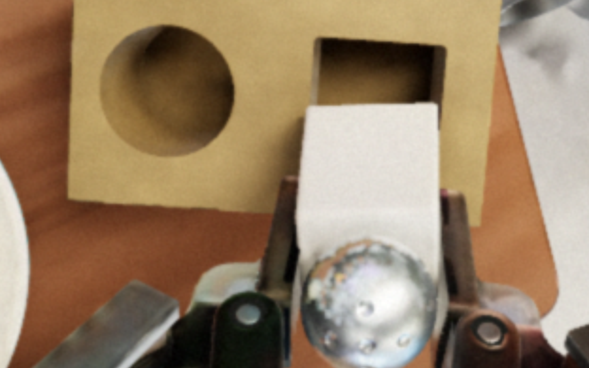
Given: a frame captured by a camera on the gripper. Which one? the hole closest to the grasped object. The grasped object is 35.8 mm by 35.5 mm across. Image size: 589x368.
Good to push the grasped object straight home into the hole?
No. Tilt the grasped object's back end 10 degrees toward the top of the picture, pivoting on its leading end. Turn it 6 degrees clockwise, as seen from its back end. Shift the grasped object 0.1 cm to the right and 1.5 cm toward the top of the picture. Then guide it straight in.
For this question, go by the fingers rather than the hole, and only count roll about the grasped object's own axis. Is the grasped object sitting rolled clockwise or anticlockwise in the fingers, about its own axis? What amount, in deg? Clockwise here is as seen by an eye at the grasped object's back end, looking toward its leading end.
7 degrees anticlockwise
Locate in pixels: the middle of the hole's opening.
(376, 106)
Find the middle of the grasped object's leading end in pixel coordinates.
(373, 164)
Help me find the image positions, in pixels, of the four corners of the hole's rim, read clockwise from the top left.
(314, 35), (447, 45), (436, 176), (305, 167)
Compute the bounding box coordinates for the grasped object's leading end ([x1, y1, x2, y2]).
[306, 101, 437, 223]
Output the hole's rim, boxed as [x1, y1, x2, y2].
[305, 35, 447, 176]
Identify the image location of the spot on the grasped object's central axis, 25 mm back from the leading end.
(372, 204)
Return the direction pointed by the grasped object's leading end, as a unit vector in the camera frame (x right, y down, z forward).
[-0.02, -0.28, 0.96]
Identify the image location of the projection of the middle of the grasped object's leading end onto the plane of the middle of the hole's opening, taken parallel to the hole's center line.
(373, 161)
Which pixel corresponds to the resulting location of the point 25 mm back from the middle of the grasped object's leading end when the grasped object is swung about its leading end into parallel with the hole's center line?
(374, 187)
